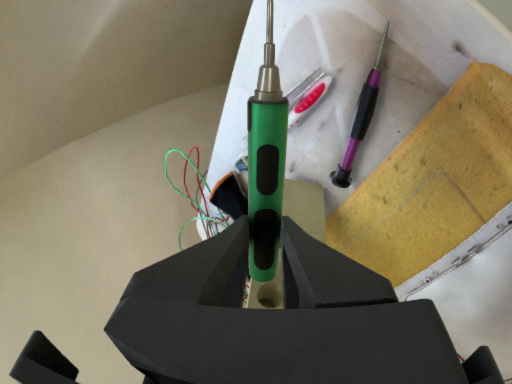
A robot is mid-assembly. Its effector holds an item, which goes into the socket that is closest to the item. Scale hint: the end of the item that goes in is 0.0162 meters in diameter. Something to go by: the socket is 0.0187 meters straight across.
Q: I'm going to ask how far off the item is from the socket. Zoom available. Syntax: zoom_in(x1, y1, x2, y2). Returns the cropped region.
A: zoom_in(180, 190, 350, 360)
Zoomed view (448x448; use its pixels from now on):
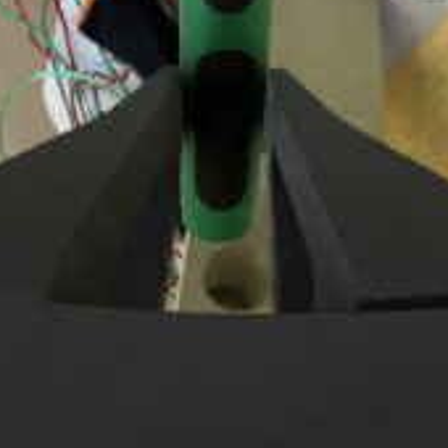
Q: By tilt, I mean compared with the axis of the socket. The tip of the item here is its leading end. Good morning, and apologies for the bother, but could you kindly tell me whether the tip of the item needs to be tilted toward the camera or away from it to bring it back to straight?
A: Away
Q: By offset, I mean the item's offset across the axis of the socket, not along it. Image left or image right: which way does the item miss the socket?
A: Image left
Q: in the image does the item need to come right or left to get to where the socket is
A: right
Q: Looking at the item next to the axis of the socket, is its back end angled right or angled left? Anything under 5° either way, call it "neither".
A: left
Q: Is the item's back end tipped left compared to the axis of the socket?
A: yes
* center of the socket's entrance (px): (238, 277)
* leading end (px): (218, 217)
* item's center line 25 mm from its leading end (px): (221, 133)
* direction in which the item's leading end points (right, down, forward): [-0.01, 0.86, 0.52]
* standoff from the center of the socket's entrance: 29.7 mm
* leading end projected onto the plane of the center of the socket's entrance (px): (204, 268)
